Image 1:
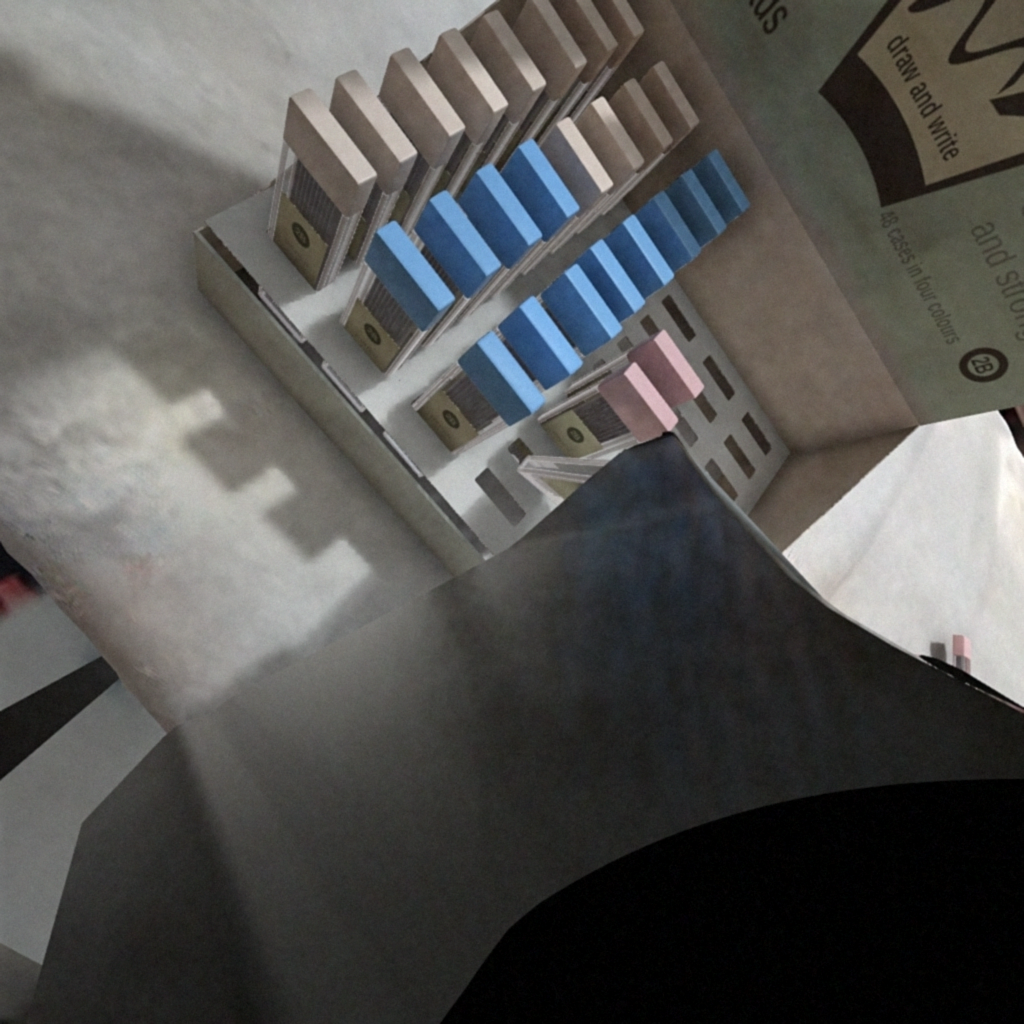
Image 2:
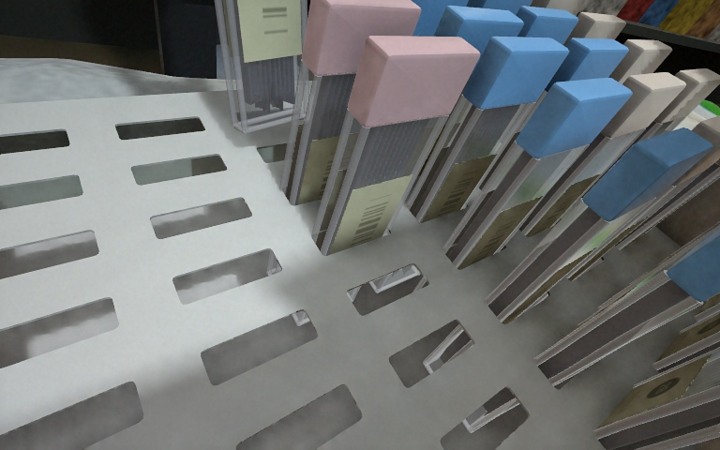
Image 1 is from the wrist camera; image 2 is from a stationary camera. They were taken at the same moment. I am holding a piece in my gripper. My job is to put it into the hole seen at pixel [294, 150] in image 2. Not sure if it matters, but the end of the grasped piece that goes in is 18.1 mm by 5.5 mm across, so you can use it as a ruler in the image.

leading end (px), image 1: [544, 483]
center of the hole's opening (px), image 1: [532, 466]
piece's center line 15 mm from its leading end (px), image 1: [566, 486]
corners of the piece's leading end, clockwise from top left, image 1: [527, 454], [573, 495], [561, 510], [515, 470]
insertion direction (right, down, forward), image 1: [-0.46, 0.12, 0.88]
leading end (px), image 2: [272, 122]
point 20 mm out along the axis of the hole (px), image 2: [308, 74]
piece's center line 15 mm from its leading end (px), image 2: [267, 52]
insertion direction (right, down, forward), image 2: [-0.27, 0.64, 0.72]
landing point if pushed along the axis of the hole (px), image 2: [270, 143]
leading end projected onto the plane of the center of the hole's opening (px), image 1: [534, 486]

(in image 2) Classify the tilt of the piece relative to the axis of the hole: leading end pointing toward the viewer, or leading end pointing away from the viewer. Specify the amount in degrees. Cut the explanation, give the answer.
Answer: 13° toward

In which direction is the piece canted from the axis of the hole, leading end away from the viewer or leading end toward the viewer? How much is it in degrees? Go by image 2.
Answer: 13° toward

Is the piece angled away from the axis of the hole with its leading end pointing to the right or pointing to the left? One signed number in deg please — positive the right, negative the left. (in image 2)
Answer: 11

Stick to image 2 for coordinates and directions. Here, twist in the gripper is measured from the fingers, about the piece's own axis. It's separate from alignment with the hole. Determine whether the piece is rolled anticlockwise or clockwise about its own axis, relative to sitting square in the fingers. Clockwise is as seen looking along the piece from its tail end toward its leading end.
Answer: anticlockwise

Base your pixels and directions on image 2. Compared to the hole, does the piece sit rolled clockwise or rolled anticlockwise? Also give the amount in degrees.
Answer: 11° anticlockwise

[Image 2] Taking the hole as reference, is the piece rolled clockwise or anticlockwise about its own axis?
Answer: anticlockwise
